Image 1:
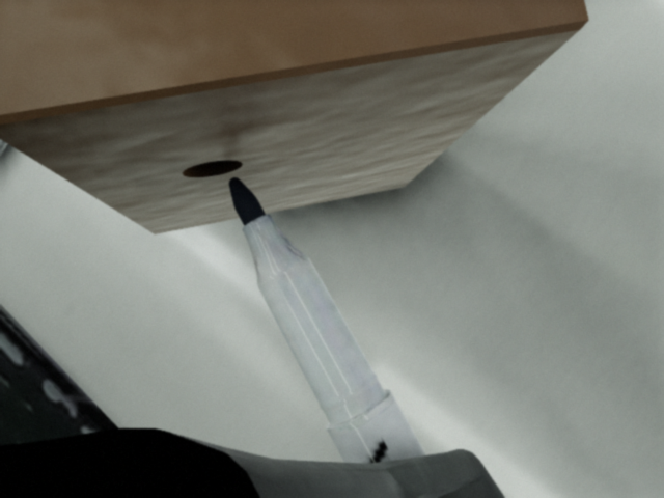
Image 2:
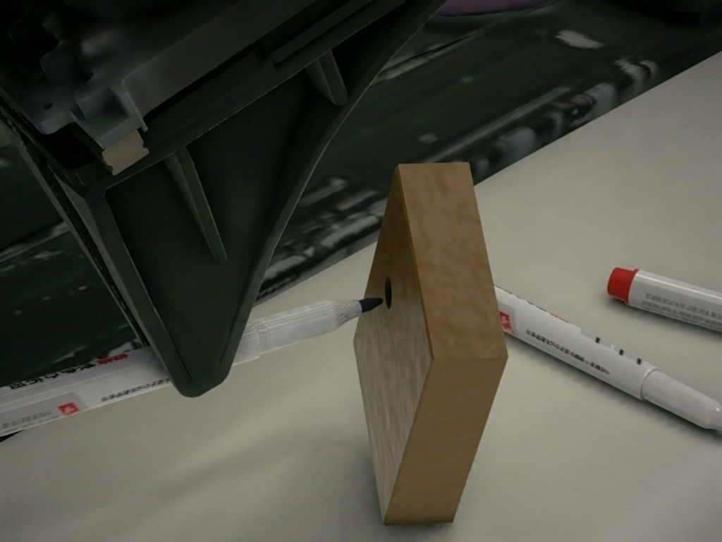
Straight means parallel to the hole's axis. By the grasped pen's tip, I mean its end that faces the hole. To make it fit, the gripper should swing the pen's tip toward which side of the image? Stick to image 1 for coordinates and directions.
Right

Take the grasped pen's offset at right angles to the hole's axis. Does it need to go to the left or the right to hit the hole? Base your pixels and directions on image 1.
left

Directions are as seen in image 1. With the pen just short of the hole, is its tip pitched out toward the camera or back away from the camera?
Back away from the camera
